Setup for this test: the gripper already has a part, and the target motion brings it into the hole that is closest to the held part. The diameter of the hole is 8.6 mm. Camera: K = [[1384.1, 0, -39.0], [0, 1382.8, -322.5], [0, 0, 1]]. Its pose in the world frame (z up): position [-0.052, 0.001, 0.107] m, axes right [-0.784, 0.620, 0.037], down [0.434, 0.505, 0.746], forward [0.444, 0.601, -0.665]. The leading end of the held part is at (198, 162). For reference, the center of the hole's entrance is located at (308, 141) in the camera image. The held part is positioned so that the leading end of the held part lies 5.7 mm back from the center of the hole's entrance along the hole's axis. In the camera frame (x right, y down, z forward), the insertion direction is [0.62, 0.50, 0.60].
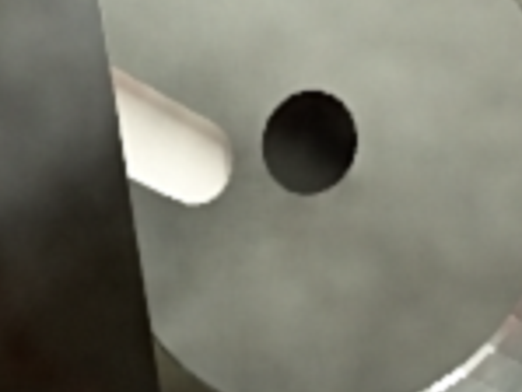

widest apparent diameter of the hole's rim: 106 px
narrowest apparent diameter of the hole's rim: 94 px
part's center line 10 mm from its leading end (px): (134, 129)
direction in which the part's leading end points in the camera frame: [0.61, 0.48, 0.63]
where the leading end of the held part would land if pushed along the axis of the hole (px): (232, 182)
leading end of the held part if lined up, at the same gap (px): (275, 120)
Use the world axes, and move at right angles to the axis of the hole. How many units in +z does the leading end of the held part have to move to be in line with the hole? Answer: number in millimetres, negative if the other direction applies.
-1
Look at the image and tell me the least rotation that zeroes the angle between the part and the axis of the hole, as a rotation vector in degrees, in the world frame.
[2, 0, 0]
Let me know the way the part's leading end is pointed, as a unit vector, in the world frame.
[0.01, 1.00, -0.04]
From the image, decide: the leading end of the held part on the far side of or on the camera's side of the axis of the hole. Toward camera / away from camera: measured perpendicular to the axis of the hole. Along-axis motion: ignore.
far side
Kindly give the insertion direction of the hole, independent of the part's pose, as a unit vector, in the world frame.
[0.00, 1.00, 0.00]
